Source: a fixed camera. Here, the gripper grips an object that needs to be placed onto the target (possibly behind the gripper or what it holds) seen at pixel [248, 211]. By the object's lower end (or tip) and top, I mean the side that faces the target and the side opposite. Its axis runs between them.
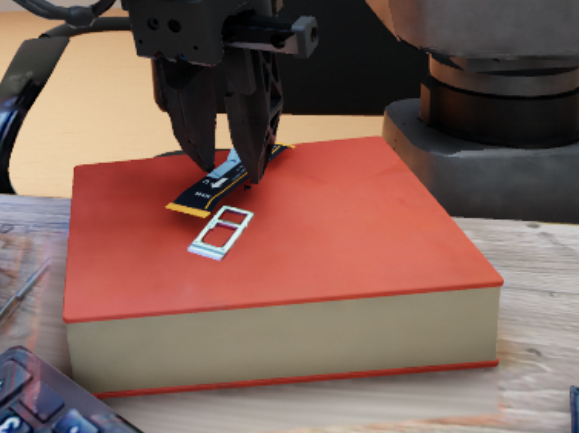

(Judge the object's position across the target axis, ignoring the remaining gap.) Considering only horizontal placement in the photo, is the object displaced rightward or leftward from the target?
It's displaced leftward.
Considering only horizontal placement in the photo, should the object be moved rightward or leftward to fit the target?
It should be moved rightward.
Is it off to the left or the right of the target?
left
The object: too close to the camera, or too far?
Too far
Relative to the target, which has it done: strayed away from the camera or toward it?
away
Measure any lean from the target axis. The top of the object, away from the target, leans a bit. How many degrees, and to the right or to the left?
2° to the right
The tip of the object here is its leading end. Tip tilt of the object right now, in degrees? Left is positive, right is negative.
+2°
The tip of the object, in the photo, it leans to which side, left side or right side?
left
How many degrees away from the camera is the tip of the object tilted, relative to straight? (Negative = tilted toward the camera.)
-5°
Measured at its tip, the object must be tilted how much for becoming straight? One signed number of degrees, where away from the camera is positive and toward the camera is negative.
+5°
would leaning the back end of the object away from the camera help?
no
